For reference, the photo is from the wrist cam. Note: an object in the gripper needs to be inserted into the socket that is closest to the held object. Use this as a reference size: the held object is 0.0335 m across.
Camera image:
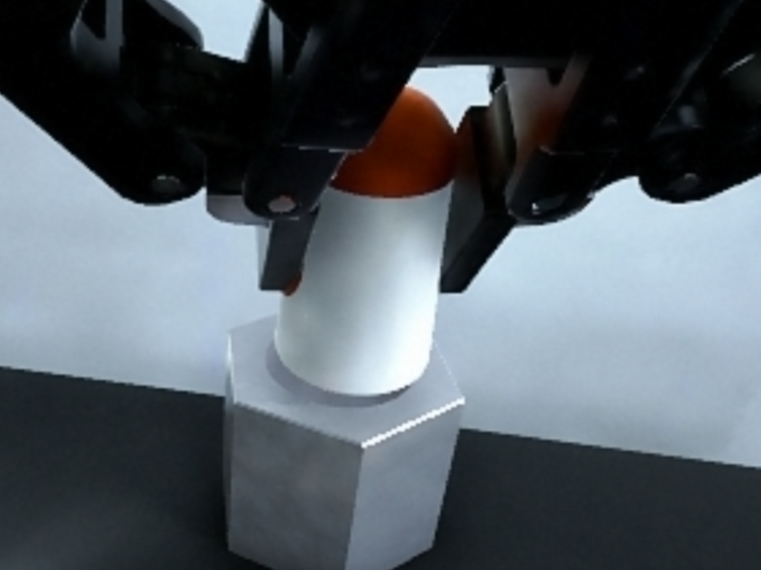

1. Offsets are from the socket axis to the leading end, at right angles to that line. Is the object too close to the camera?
Yes.
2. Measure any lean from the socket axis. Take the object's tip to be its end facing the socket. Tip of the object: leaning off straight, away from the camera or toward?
Away
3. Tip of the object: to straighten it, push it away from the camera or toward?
Toward
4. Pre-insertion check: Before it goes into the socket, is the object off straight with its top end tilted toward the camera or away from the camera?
Its top end is tilted 4° toward the camera.
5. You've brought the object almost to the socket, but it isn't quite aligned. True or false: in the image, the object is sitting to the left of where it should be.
False
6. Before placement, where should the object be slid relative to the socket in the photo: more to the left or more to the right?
It should be slid more to the left.
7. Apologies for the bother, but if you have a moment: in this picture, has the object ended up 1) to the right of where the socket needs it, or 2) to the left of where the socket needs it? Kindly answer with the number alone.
1
